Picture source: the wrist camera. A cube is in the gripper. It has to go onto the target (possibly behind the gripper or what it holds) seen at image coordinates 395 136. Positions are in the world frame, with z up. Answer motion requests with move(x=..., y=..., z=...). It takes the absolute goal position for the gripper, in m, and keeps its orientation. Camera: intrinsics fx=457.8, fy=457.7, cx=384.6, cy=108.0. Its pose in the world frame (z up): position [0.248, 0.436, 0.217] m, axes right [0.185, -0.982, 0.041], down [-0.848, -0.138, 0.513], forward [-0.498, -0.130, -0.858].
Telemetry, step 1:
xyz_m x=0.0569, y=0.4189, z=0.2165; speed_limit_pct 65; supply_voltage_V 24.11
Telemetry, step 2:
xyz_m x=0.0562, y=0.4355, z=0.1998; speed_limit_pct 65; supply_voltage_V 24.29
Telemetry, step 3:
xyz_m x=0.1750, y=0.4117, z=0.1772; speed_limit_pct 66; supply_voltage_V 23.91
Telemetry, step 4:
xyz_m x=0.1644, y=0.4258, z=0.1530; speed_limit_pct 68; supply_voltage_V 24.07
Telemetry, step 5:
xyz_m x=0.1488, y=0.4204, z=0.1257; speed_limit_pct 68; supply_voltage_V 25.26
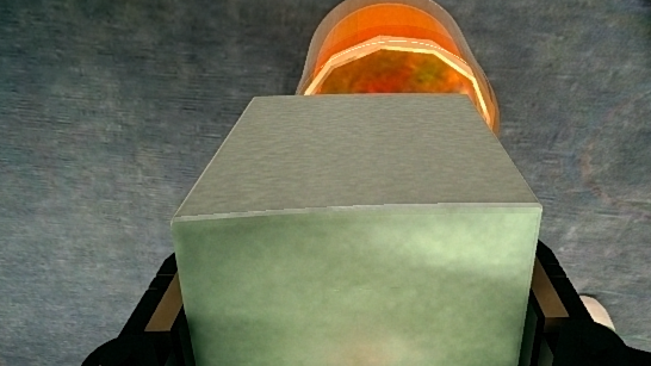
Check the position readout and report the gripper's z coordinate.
0.1257

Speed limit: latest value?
68%

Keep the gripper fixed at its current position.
move(x=0.1488, y=0.4204, z=0.1257)

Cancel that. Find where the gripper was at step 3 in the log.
x=0.1750, y=0.4117, z=0.1772
